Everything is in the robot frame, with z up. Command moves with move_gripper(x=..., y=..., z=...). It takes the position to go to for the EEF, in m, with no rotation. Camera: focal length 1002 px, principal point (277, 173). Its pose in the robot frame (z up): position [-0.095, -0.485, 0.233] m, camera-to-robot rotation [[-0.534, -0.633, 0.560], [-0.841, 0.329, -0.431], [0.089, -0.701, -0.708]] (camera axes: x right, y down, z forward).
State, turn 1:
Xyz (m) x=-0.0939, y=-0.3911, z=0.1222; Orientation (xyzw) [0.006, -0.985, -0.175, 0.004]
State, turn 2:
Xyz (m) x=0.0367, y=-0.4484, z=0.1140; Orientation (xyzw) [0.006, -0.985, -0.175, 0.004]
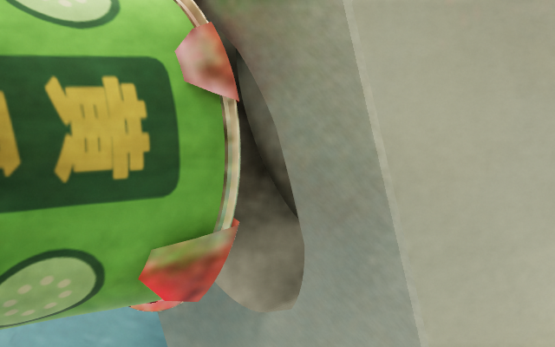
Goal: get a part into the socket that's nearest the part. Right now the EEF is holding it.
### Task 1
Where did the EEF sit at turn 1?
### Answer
x=-0.0939, y=-0.3911, z=0.1222
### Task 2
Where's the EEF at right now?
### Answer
x=0.0367, y=-0.4484, z=0.1140
